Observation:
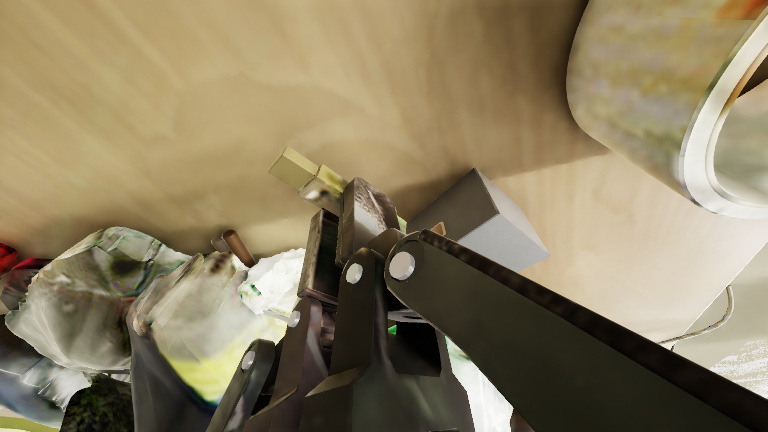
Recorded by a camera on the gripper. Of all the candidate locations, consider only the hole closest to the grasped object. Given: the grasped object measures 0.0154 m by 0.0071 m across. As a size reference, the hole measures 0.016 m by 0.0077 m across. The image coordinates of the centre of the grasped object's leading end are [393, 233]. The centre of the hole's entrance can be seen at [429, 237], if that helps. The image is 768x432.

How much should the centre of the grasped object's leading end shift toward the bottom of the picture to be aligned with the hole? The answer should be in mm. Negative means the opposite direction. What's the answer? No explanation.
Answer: -6.9

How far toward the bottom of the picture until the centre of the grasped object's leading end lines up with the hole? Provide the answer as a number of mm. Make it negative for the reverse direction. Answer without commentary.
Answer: -6.9

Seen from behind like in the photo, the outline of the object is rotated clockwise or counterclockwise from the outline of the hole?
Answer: clockwise

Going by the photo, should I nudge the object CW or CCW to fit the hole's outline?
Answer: Nudge it 13° CCW.

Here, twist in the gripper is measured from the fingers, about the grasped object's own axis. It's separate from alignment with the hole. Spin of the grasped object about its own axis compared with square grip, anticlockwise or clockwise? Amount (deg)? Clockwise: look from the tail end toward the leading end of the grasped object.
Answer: 15° clockwise

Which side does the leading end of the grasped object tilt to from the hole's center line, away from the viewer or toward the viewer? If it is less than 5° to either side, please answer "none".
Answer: Away

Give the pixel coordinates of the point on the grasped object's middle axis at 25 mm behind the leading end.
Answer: [350, 205]

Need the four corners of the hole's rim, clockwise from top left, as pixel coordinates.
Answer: [417, 240], [440, 222], [443, 234], [418, 252]

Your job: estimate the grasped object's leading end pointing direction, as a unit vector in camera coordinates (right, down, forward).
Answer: [0.71, 0.47, 0.52]

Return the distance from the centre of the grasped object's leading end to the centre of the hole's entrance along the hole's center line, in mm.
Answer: 18.2

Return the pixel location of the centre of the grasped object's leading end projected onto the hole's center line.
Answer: [401, 219]

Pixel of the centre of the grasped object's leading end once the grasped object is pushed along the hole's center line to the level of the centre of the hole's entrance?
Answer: [422, 250]
